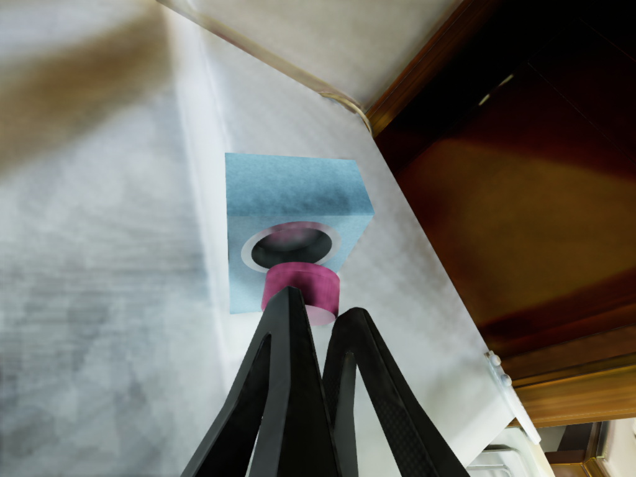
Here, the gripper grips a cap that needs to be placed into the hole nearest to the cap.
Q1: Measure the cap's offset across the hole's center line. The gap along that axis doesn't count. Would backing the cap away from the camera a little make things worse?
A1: Yes

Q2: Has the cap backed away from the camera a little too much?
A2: Yes

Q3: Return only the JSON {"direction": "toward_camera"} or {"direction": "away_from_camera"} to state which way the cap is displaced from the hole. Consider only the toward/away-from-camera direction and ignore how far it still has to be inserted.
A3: {"direction": "away_from_camera"}

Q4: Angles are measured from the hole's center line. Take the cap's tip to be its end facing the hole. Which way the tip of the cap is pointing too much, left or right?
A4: It points too much to the right.

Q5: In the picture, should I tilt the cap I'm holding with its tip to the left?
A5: Yes

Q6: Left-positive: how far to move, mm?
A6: 2.4 mm

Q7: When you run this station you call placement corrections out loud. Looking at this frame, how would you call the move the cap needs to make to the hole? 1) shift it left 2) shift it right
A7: 1

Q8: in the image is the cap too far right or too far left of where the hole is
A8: too far right
